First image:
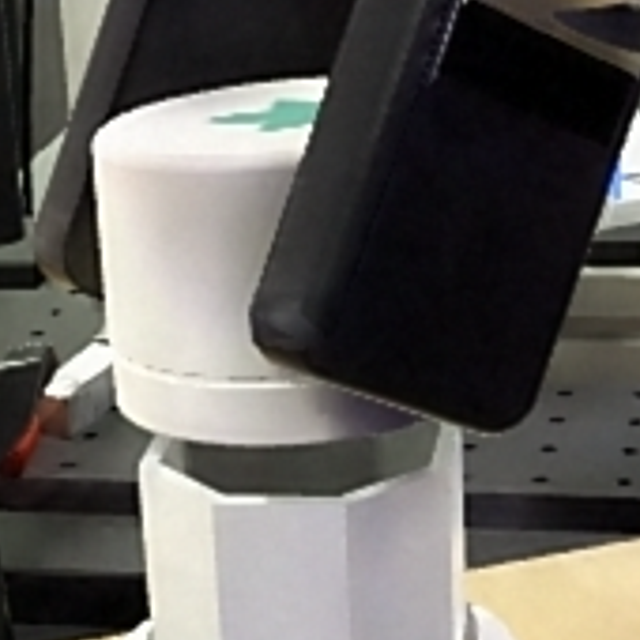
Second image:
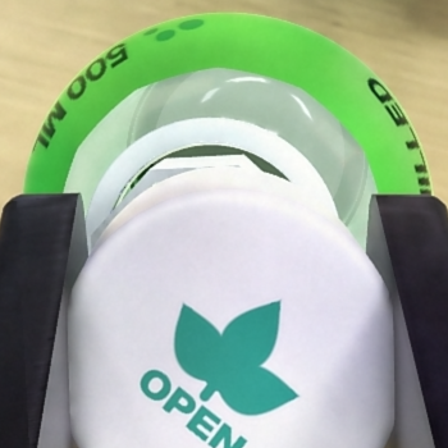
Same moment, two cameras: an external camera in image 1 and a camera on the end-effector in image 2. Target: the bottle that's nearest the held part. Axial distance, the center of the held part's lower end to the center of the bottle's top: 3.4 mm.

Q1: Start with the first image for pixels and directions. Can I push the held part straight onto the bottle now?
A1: No. Tilt the held part's back end 2.0 degrees right and 2.7 degrees toward the camera, pivoting on its leading end. Move the held part 1.1 mm left and 4.0 mm toward the camera. Then push it straight on.
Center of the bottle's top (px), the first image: [300, 443]
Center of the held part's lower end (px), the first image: [312, 382]
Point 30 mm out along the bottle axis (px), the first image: [279, 47]
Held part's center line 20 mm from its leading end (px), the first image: [289, 123]
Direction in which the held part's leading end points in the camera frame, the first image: [0.10, 0.94, 0.34]
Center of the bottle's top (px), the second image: [200, 275]
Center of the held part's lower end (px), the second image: [225, 311]
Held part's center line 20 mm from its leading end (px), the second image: [228, 361]
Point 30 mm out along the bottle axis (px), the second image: [174, 343]
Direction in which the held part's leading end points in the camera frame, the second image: [0.05, 0.00, 1.00]
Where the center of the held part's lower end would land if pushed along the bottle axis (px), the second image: [226, 304]
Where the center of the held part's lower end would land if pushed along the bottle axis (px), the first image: [314, 423]
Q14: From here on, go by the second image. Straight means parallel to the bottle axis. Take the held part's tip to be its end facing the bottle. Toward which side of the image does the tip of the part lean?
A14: Left
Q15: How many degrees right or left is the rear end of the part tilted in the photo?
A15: 3.4° right.
